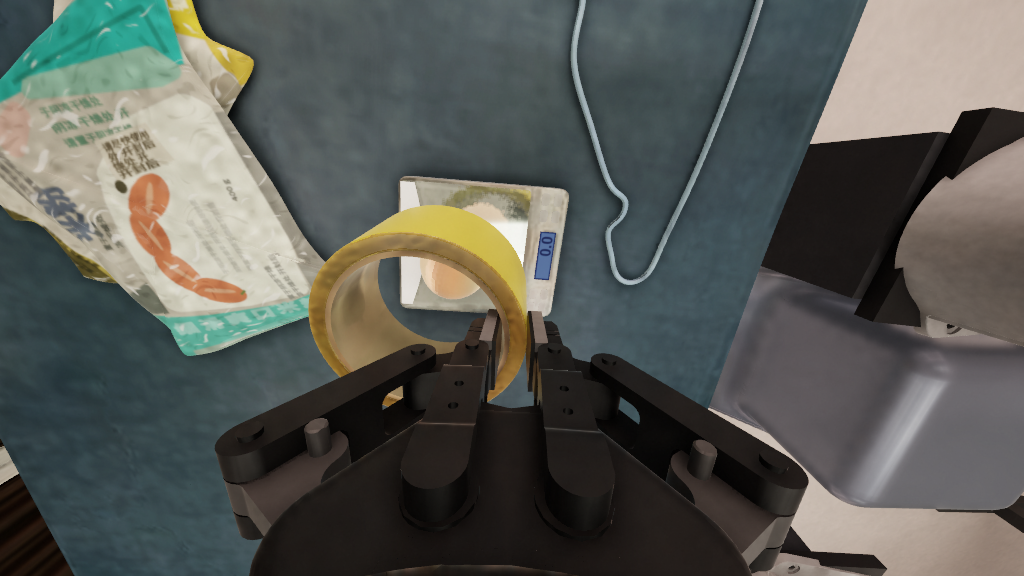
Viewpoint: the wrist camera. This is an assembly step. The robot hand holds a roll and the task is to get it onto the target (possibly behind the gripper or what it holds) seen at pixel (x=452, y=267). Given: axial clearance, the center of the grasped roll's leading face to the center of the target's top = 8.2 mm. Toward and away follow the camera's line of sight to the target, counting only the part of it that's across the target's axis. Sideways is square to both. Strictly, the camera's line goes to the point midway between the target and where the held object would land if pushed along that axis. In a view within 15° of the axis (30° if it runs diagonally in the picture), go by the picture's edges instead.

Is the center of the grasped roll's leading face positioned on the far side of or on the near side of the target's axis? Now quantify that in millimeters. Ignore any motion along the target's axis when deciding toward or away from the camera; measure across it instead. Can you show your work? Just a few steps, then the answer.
Leading end at (443, 288), target at (452, 267)
Gap along the axis ≈ 8.2 mm
Pushed straight on, it lands at (445, 284)
Its miss has a component of 18.1 px to the far side
Scale that way ≈ 1.48 px/mm
Offset = 18.1 / 1.48 = 12.2 mm
Answer: Far side, 12.2 mm

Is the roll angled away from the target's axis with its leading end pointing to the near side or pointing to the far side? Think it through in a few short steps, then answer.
If it were straight, the roll would be seen about 22° from end-on
It's seen about 30° from end-on
Its back end leans 30 - 22 = 8° to the far side, so its leading end points to the near side
Answer: Near side

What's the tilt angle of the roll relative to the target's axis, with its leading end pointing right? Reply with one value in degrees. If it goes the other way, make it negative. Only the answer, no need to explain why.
0

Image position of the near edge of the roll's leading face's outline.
(481, 217)

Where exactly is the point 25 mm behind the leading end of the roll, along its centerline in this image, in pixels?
(433, 308)

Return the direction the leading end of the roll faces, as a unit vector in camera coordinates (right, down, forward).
[0.04, -0.44, 0.90]

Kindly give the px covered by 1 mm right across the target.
1.6

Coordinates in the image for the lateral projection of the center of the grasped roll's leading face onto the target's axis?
(450, 270)

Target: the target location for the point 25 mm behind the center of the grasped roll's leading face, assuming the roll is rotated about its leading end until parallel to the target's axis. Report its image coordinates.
(435, 304)

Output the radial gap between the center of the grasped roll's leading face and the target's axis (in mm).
12.3 mm

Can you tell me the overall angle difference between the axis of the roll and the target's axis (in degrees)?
7 degrees
